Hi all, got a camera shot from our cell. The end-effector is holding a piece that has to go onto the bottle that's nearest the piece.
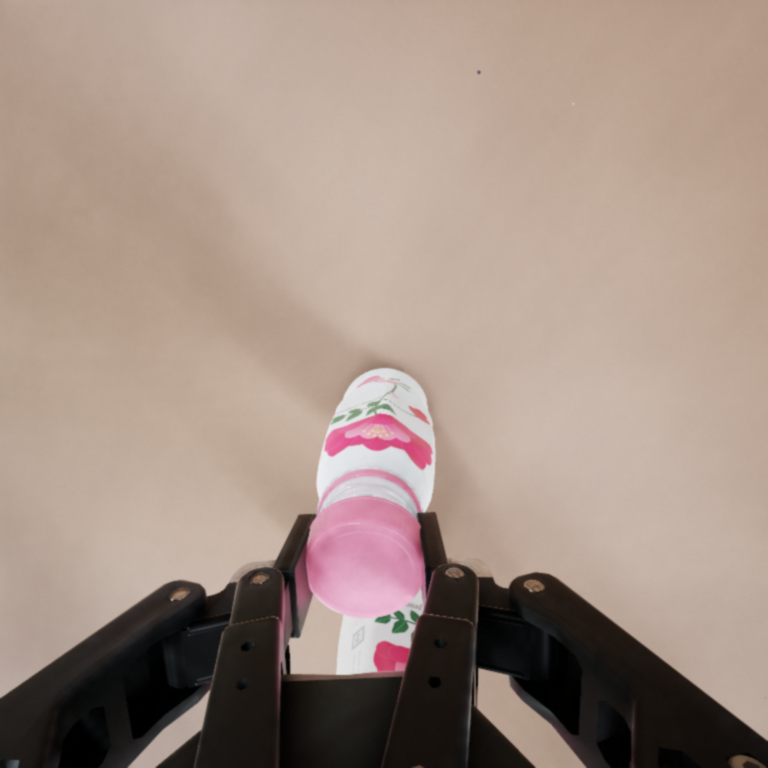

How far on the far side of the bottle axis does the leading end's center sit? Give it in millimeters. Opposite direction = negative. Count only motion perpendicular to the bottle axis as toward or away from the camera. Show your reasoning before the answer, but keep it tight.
Leading end at (366, 547), bottle at (366, 539)
Gap along the axis ≈ 5.4 mm
Pushed straight on, it lands at (367, 539)
Its miss has a component of 0.1 px nearer to the camera
Scale that way ≈ 2.58 px/mm
Offset = 0.1 / 2.58 = 0.0 mm
So: 0.0

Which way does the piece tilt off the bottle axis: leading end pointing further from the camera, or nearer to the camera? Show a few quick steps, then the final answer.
Leading end at (366, 547)
10 mm back along its center line: (364, 568)
If it were straight, that would be at (363, 564)
The difference has a component of 4.0 px further from the camera
At about 2.83 px/mm, that's 4.0 / 2.83 = 1.4 mm
Its tail end leans asin(1.4 / 10) = 8° that way, so its leading end points nearer to the camera
So: Nearer

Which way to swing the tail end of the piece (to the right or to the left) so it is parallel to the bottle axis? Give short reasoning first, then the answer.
Leading end at (366, 547)
10 mm back along its center line: (364, 568)
If it were straight, that would be at (363, 564)
The difference has a component of 1.4 px to the right
At about 3.13 px/mm, that's 1.4 / 3.13 = 0.4 mm
Its tail end leans asin(0.4 / 10) = 2° that way, so its leading end points to the left
So: Left

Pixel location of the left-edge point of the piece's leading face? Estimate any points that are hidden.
(306, 540)

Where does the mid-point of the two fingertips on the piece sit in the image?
(368, 538)

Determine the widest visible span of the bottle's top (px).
98 px

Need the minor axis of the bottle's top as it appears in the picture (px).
89 px

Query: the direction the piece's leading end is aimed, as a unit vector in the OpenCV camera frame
[0.01, -0.32, 0.95]

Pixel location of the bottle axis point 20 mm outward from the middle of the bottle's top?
(362, 573)

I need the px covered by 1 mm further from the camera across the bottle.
2.6
